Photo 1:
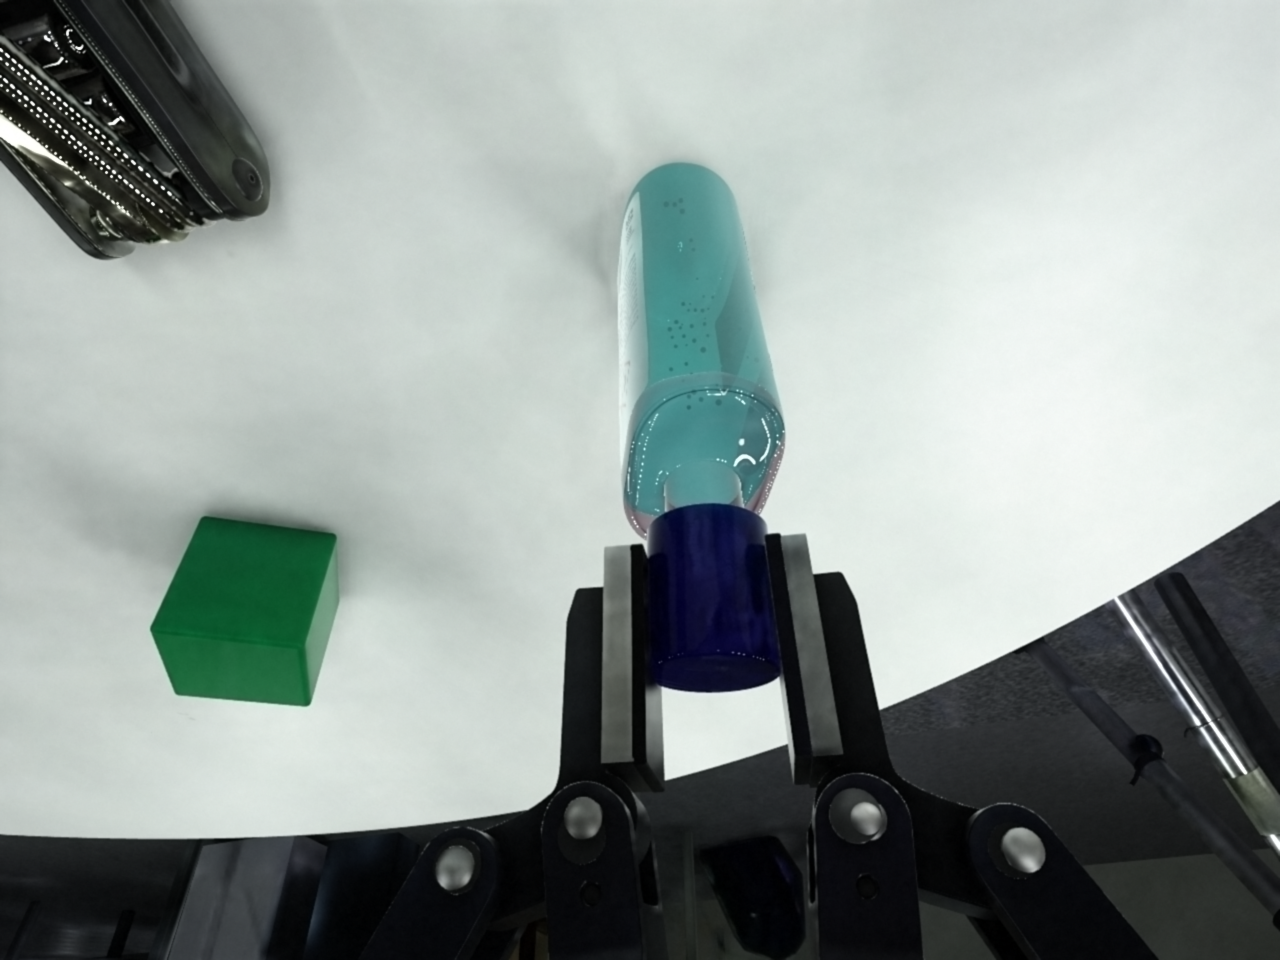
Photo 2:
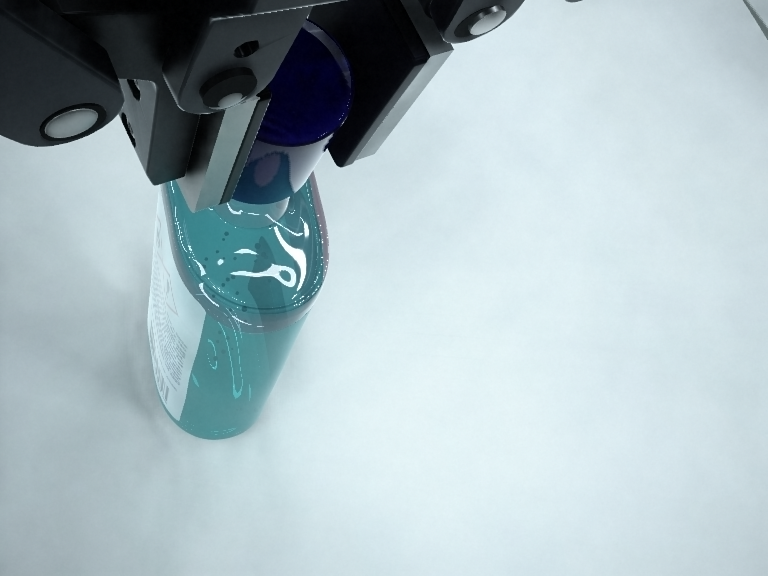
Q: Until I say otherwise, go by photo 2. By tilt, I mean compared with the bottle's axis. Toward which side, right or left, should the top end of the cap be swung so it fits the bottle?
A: left
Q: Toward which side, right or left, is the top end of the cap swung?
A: right
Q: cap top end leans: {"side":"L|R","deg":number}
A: {"side":"R","deg":3.8}
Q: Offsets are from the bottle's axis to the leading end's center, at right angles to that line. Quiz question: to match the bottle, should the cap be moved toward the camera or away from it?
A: Toward it
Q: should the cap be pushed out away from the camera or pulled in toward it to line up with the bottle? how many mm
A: pulled in toward the camera, 2.0 mm
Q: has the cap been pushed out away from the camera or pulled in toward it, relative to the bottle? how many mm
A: pushed out away from the camera, 2.0 mm
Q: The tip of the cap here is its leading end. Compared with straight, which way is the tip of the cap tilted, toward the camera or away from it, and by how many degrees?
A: Away from the camera, 10.6°
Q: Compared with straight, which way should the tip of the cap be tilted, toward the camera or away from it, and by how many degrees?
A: Toward the camera, 10.6°
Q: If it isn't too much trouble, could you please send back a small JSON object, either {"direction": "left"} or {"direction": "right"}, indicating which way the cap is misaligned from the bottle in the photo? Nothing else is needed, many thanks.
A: {"direction": "left"}
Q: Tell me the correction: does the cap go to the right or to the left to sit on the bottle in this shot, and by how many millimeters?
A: To the right, 1.2 millimeters
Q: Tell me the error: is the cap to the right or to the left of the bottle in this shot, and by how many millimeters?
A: To the left, 1.2 millimeters
